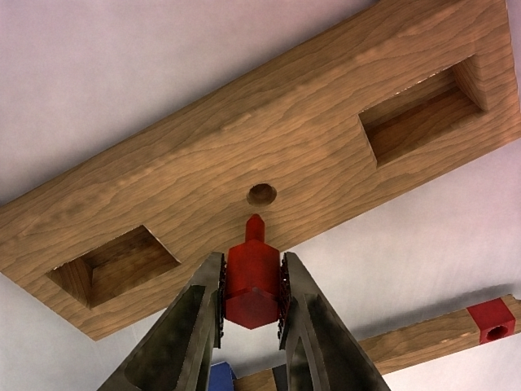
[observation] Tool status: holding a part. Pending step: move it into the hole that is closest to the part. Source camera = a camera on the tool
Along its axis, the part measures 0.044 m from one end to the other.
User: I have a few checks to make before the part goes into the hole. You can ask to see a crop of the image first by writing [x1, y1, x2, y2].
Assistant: [170, 150, 300, 280]
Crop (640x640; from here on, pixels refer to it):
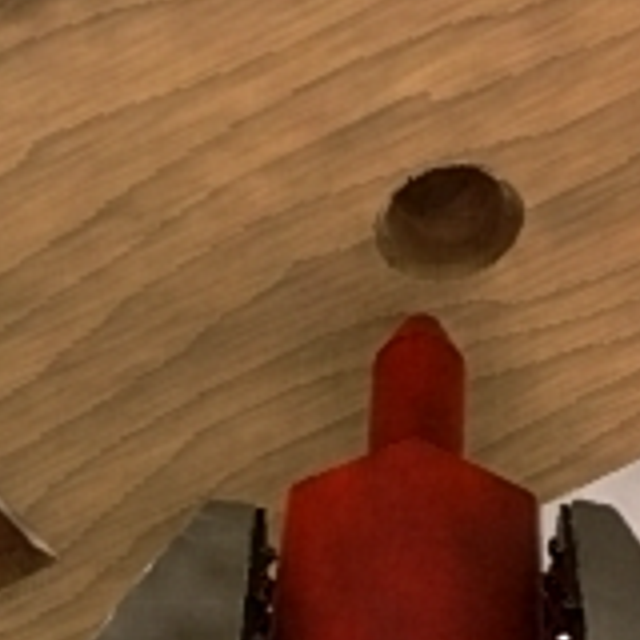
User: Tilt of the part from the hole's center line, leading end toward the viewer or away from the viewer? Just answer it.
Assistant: away
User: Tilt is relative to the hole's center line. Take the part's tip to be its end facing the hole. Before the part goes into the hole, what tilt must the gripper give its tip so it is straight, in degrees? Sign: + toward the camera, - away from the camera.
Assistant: +5°
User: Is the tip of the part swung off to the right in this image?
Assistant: Yes.
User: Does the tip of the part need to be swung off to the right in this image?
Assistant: No.
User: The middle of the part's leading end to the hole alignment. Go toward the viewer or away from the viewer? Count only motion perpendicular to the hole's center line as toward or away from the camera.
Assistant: toward
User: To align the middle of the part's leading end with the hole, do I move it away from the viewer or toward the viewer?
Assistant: toward
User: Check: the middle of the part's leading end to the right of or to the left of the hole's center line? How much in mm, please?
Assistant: 4 mm left
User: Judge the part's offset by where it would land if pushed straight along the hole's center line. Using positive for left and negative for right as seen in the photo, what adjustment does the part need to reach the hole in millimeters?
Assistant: -4 mm
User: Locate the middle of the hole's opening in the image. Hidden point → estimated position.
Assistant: (448, 223)
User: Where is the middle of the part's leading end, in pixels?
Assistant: (421, 328)
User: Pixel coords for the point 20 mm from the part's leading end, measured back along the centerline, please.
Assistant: (412, 514)
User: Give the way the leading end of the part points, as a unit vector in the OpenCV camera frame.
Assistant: [0.02, -0.60, 0.80]
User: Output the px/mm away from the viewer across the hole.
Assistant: 10.5
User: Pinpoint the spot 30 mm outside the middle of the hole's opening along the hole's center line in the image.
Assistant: (538, 517)
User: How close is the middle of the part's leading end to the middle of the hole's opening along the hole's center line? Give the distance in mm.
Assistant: 1 mm
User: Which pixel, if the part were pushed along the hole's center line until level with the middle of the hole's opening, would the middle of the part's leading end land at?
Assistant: (418, 316)
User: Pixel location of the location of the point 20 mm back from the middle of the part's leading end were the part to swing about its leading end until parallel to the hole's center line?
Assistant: (474, 520)
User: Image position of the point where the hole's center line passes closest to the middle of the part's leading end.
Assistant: (452, 235)
